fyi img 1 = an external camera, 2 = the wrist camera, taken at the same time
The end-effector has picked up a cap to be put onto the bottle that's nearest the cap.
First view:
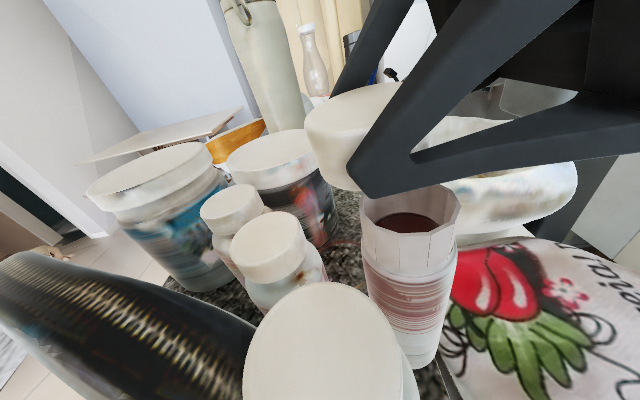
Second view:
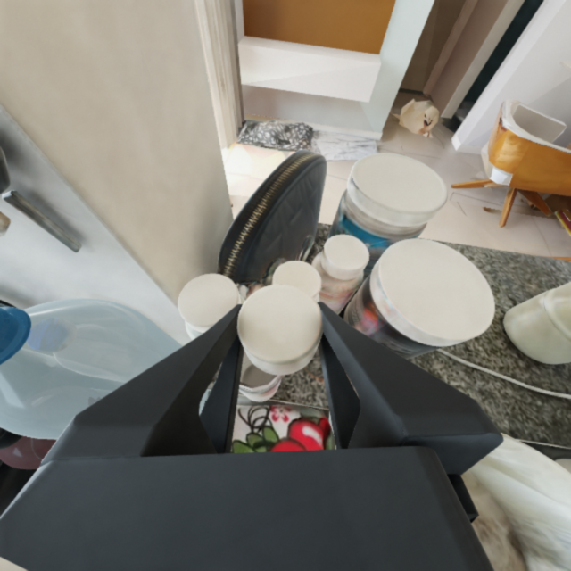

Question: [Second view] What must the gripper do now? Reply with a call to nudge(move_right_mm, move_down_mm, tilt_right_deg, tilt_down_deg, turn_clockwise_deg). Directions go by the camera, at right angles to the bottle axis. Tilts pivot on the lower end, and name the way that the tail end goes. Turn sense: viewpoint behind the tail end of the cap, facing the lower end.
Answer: nudge(-14.2, 7.1, 4, 4, 0)
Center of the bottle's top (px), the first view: (405, 201)
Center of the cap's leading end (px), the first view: (370, 159)
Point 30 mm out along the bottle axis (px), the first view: (406, 119)
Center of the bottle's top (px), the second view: (254, 355)
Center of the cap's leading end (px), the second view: (280, 336)
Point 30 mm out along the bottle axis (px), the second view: (251, 340)
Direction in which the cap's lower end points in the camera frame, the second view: [0.00, 0.56, 0.83]
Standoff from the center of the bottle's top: 12.9 mm
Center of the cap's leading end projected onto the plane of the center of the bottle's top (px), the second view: (279, 343)
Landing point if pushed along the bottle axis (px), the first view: (373, 187)

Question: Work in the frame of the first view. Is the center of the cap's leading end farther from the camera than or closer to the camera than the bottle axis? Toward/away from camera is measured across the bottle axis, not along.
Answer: Farther

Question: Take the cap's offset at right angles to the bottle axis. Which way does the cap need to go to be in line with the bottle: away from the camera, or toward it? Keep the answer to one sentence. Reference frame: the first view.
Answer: It needs to go toward the camera.
